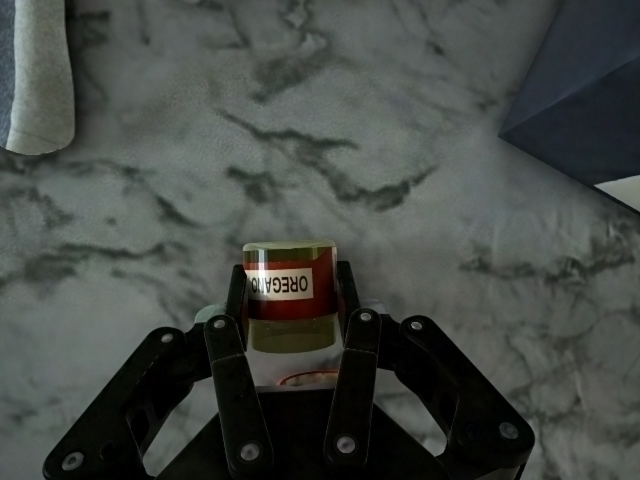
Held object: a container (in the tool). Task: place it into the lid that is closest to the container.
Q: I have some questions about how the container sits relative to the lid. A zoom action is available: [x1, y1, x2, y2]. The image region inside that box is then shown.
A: [170, 170, 420, 420]
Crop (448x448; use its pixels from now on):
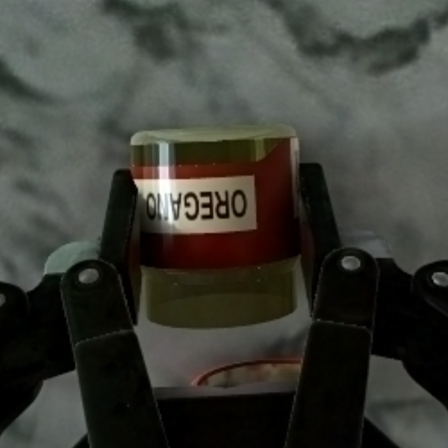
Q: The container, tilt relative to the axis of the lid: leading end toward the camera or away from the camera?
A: away
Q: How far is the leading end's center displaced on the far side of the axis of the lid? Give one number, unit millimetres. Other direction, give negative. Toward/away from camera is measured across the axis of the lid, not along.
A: -3.7
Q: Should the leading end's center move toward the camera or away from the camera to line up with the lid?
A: away
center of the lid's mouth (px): (271, 380)
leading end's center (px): (222, 309)
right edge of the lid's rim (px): (346, 376)
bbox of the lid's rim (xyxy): [196, 359, 346, 405]
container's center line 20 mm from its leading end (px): (218, 234)
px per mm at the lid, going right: 3.7
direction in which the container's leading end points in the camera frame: [0.05, 1.00, -0.01]
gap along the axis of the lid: 20.4 mm
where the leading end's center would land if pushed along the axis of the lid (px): (225, 386)
